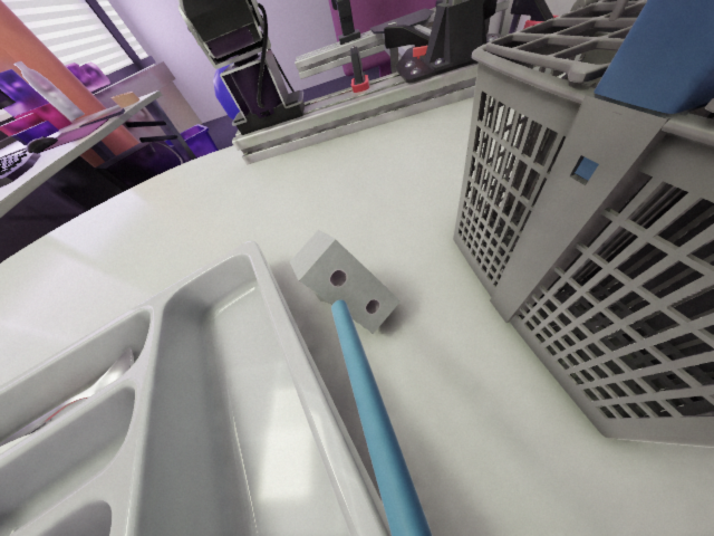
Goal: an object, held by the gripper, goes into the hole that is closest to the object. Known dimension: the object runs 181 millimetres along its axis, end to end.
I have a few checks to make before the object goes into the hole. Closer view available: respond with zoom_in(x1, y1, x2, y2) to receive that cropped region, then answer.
zoom_in(250, 220, 380, 350)
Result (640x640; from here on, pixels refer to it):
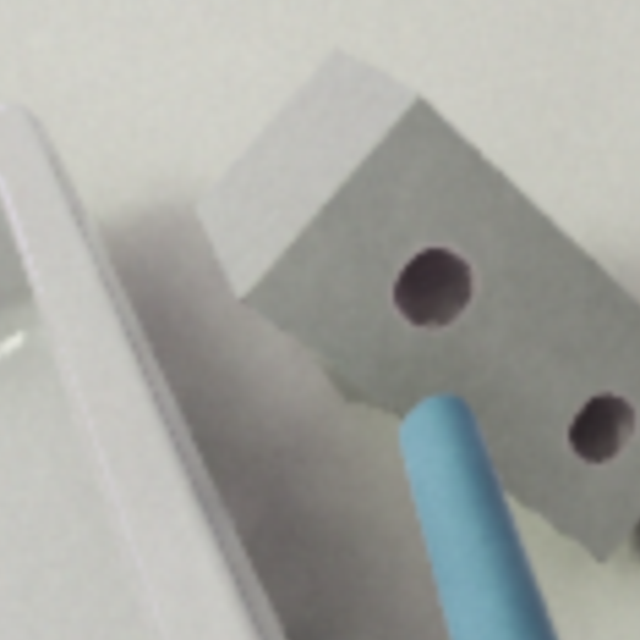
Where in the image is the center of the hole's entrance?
[434, 288]
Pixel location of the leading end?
[436, 425]
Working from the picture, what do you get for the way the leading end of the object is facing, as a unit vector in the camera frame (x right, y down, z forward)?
[-0.25, -0.39, 0.89]
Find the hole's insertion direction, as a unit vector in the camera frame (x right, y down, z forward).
[-0.40, -0.29, 0.87]
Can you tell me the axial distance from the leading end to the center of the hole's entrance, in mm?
15
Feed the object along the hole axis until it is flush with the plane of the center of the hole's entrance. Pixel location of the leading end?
[392, 364]
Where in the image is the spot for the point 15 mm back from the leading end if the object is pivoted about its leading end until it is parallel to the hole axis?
[493, 502]
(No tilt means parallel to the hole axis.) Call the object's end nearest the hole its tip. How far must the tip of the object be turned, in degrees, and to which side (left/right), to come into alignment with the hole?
9 degrees, left
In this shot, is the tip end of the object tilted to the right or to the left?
It's tilted to the right.
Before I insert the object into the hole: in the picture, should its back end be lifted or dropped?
Lifted
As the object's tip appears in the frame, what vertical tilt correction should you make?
Tip tilted down
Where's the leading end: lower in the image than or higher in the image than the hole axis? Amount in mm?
8 mm lower
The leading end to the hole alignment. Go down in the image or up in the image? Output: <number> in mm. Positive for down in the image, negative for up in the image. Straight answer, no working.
-8
